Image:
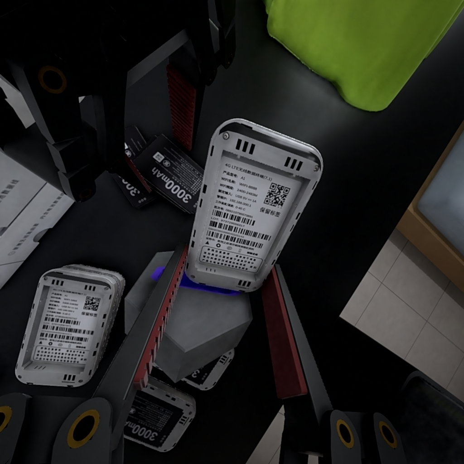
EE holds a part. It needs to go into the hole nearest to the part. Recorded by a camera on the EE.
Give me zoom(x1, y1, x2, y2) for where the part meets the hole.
zoom(60, 100, 310, 350)
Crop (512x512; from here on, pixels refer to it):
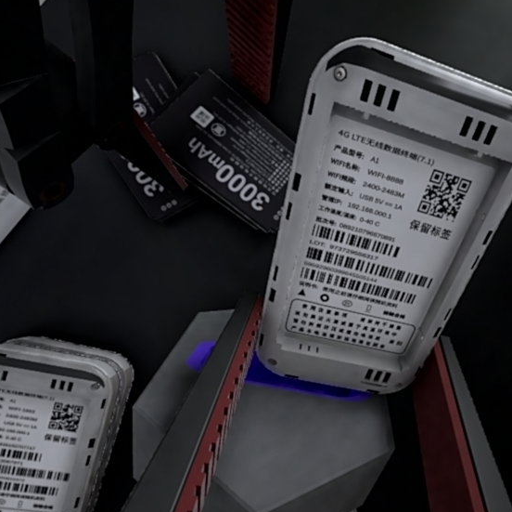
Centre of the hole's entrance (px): (285, 371)
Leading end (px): (331, 377)
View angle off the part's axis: 45°
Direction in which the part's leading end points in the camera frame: [-0.29, 0.86, 0.43]
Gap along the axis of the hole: 4 mm
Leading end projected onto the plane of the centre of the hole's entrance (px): (329, 384)
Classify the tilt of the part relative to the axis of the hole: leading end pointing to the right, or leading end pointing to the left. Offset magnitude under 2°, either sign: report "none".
none
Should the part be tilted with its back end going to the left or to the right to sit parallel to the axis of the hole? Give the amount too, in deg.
0°
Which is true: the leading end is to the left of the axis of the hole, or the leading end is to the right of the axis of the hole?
Right
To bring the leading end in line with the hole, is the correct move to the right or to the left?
Left
